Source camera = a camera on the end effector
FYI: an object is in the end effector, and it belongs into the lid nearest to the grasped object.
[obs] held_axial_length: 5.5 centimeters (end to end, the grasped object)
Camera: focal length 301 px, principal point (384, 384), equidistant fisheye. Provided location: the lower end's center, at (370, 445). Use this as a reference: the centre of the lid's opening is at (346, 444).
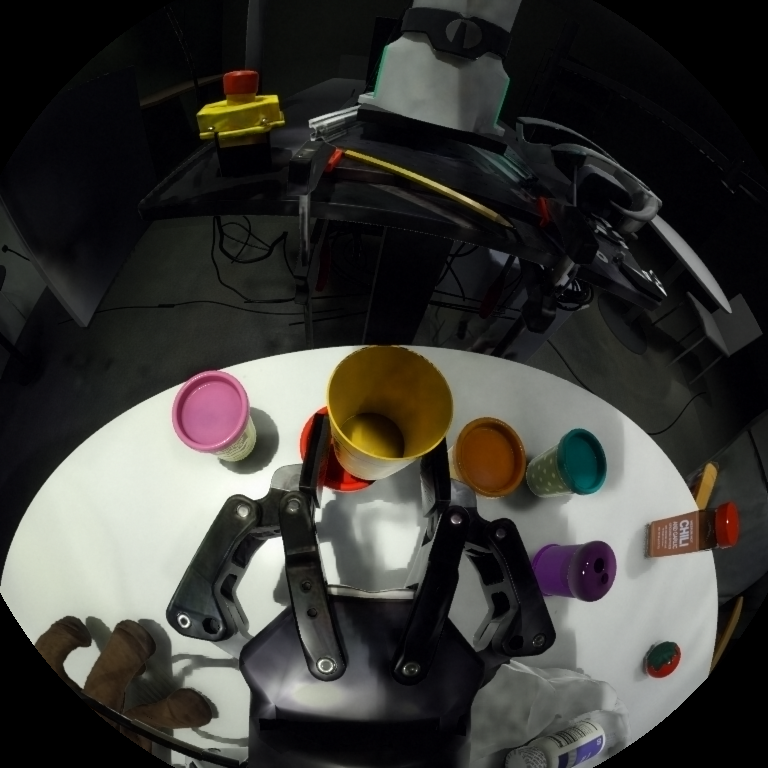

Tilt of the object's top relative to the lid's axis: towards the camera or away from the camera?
Away
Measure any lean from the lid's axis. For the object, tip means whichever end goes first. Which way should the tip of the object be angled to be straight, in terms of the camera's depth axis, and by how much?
Away from the camera, 2.7°
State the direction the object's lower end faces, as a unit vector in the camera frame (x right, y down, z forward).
[-0.19, 0.49, 0.85]
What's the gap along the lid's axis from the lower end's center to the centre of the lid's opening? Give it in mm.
8.9 mm
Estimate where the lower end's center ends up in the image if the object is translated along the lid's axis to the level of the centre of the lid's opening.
(367, 449)
